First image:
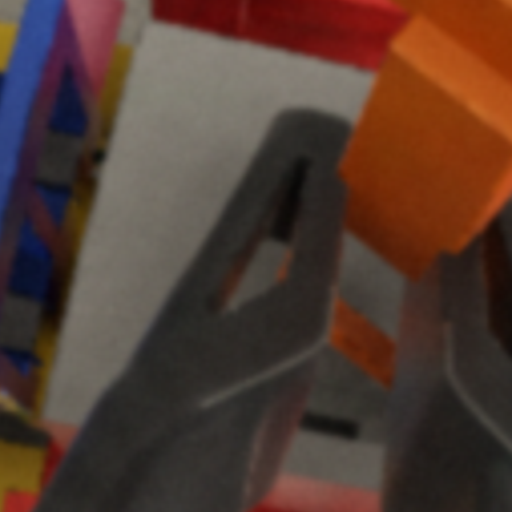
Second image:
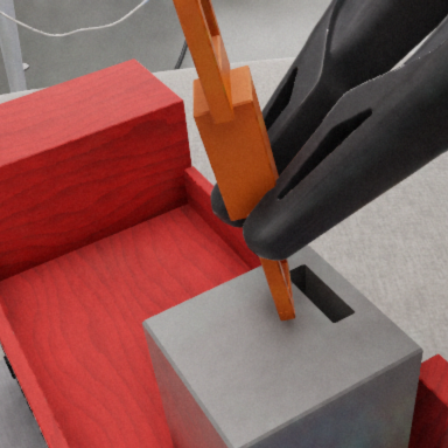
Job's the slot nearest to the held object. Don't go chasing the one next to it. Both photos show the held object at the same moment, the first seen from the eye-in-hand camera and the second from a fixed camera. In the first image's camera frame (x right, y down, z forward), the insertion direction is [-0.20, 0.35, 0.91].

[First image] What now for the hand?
Swing the held object's upper end 3° left and 10° down in the image, pivoting on its bottom. Twist it 29° counterclockwise, as seen from its upper end. Move the held object 4 mm left and 6 mm down in the image. Then slide it straight in.

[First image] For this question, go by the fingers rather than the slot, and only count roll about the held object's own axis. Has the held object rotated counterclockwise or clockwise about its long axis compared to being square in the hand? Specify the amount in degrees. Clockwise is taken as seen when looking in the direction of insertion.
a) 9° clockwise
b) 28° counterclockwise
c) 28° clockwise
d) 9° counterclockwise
c
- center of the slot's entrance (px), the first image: (300, 400)
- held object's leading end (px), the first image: (344, 336)
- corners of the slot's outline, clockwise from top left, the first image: (213, 352), (398, 391), (388, 447), (201, 407)
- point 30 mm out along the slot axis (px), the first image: (346, 340)
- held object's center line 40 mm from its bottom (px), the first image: (464, 112)
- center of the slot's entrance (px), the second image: (318, 292)
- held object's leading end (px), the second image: (284, 291)
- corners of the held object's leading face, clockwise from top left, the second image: (274, 265), (288, 262), (296, 319), (280, 322)
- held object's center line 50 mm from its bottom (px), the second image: (216, 74)
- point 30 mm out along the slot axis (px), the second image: (318, 166)
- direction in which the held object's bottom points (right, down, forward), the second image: [0.29, 0.65, 0.71]
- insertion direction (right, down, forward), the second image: [0.12, 0.72, 0.68]
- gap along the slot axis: 2 mm
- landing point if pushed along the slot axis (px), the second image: (285, 297)
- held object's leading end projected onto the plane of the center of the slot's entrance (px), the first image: (342, 340)

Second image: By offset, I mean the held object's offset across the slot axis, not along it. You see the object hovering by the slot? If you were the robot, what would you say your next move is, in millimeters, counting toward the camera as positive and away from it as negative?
-1 mm

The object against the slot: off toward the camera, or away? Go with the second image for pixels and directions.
toward the camera
